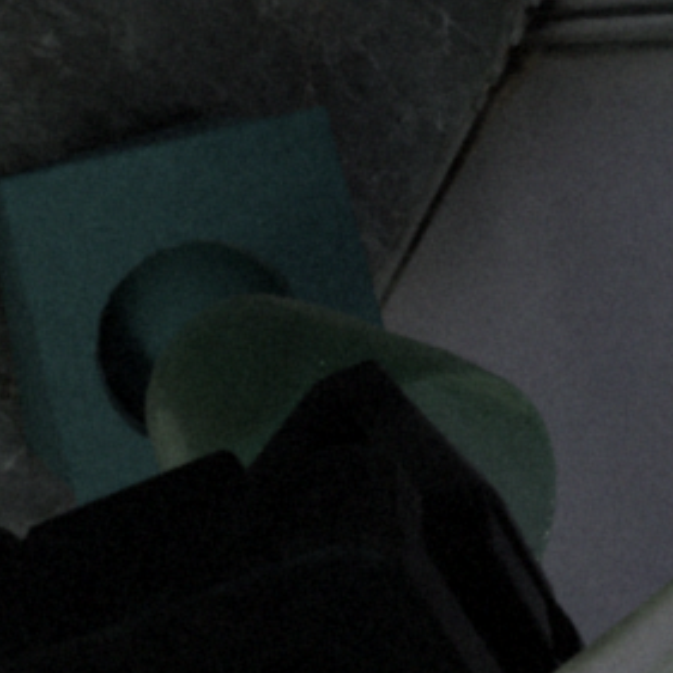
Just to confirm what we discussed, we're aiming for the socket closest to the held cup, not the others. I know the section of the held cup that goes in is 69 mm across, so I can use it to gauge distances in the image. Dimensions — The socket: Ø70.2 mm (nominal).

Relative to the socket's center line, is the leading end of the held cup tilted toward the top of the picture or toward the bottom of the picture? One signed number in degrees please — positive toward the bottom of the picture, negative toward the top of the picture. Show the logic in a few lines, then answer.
Leading end at (239, 386)
20 mm back along its center line: (269, 414)
If it were straight, that would be at (247, 394)
The difference has a component of 20.8 px toward the bottom of the picture
At about 3.62 px/mm, that's 20.8 / 3.62 = 5.7 mm
Its back end leans asin(5.7 / 20) = 17° that way, so its leading end points toward the top of the picture
Final answer: -17
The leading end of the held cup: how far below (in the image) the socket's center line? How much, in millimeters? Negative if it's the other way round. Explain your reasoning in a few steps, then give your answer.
Leading end at (239, 386), socket at (204, 344)
Gap along the axis ≈ 32.1 mm
Pushed straight in, it lands at (229, 376)
Its miss has a component of 32.6 px toward the bottom of the picture
Scale that way ≈ 3.03 px/mm
Offset = 32.6 / 3.03 = 10.8 mm
Final answer: +10.8
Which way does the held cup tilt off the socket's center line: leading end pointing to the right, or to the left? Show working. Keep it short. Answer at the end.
Leading end at (239, 386)
20 mm back along its center line: (269, 414)
If it were straight, that would be at (247, 394)
The difference has a component of 23.1 px to the right
At about 3.53 px/mm, that's 23.1 / 3.53 = 6.5 mm
Its back end leans asin(6.5 / 20) = 19° that way, so its leading end points to the left
Final answer: Left
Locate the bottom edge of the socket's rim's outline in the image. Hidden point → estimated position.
(202, 452)
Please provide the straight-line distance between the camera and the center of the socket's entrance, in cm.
31.5 cm
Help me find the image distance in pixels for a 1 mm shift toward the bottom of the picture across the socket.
3.0
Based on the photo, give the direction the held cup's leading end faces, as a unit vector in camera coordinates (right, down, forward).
[-0.53, -0.19, 0.83]
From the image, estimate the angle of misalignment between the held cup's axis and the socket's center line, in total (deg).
26
